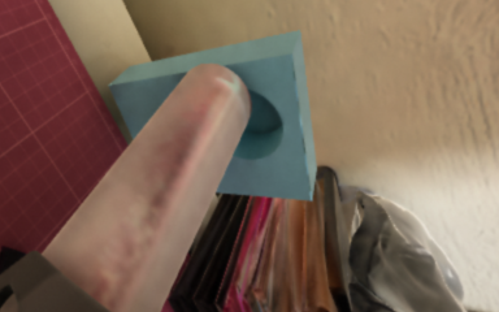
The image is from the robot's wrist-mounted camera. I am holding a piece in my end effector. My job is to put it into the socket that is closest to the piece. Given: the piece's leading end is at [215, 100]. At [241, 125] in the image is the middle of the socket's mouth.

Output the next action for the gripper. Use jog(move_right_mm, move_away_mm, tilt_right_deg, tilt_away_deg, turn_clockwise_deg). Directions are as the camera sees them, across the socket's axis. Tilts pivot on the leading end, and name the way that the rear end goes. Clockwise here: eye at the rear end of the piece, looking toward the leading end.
jog(18.7, 9.4, 1, -1, 0)

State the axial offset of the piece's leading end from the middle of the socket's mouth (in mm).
2.1 mm

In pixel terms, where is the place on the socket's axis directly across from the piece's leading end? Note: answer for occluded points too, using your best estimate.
[240, 128]

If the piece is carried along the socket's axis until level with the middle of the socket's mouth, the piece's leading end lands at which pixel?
[216, 98]
